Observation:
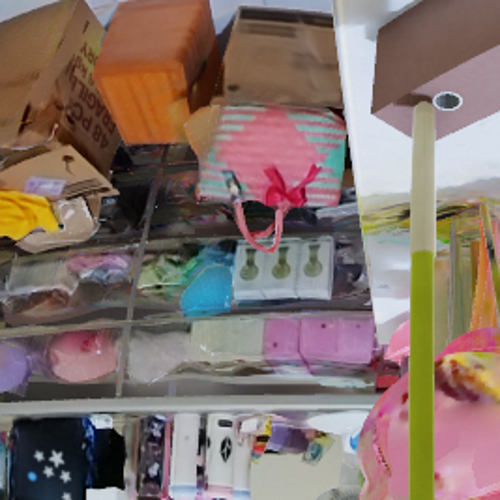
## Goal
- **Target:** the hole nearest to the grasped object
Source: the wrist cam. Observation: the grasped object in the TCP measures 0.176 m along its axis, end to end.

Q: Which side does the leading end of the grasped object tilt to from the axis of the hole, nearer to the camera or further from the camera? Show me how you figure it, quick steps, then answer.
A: If it were straight, the grasped object would be seen about 50° from end-on
It's seen about 46° from end-on
Its rear end leans 50 - 46 = 4° nearer to the camera, so its leading end points further from the camera
Answer: Further
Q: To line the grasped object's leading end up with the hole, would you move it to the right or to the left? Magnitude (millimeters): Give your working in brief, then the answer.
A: Leading end at (424, 106), hole at (447, 101)
Gap along the axis ≈ 2.8 mm
Pushed straight in, it lands at (424, 100)
Its miss has a component of 23.2 px to the left
Scale that way ≈ 2.84 px/mm
Offset = 23.2 / 2.84 = 8.2 mm
Answer: 8.2 mm right
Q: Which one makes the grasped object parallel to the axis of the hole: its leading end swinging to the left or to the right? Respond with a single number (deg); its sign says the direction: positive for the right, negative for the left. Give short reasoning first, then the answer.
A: Leading end at (424, 106)
50 mm back along its center line: (422, 220)
If it were straight, that would be at (422, 226)
The difference has a component of 0.9 px to the right
At about 3.21 px/mm, that's 0.9 / 3.21 = 0.3 mm
Its rear end leans asin(0.3 / 50) = 0° that way
Answer: 0
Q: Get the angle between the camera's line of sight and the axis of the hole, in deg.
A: 50
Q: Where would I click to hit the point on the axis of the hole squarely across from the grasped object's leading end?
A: (447, 107)
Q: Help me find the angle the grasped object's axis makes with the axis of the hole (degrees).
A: 4
